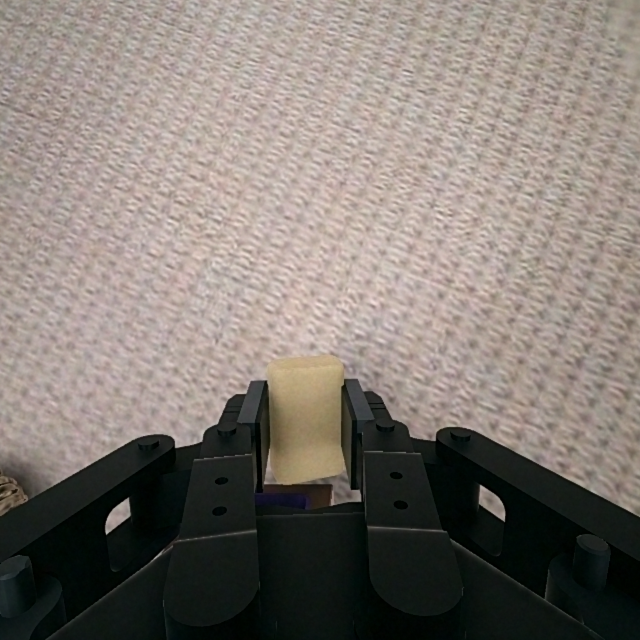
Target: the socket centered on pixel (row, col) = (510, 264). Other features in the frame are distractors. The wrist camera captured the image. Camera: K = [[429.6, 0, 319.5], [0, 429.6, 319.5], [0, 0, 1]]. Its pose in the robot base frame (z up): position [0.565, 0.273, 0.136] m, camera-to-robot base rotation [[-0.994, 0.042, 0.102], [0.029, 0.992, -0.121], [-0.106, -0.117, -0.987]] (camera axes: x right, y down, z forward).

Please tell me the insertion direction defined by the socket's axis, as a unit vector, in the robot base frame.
[0.00, 0.95, -0.31]
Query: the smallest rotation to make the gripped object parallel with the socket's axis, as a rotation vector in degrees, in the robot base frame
[1, 1, 3]
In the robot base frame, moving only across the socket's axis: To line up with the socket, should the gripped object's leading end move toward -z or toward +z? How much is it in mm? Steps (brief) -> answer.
Move to the right ≈ -16.1 mm, along [-0.98, -0.07, -0.20]
Move further from the camera ≈ -10.8 mm, along [0.22, -0.31, -0.93]
z: -16.1 × -0.2 + -10.8 × -0.93 = 13.3 mm
So: 13.3 mm +z
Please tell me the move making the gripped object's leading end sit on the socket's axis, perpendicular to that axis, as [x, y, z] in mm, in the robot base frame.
[13.4, 4.4, 13.3]
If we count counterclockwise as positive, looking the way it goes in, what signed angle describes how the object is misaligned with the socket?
23°
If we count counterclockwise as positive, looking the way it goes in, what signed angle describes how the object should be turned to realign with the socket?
-23°
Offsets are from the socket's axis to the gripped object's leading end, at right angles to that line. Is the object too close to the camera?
No.
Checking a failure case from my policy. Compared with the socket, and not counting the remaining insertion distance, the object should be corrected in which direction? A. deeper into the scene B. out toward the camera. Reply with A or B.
B
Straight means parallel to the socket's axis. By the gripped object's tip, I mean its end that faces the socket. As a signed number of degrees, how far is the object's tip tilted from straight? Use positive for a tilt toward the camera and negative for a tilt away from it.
-2°
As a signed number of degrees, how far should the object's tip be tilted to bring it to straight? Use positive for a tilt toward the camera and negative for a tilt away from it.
+2°
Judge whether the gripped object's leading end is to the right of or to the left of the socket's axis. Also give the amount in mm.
16.1 mm right
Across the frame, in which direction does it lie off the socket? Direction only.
right
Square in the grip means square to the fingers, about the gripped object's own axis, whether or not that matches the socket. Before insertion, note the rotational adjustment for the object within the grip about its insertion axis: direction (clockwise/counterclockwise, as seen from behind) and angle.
Clockwise, 15°
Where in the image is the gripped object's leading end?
[306, 470]
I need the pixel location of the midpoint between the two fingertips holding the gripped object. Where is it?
[305, 412]
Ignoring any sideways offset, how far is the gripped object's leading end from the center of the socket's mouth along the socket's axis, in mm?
6.2 mm
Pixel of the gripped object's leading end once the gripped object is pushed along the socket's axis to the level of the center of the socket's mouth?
[308, 486]
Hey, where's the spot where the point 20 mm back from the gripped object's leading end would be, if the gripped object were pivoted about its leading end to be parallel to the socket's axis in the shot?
[303, 419]
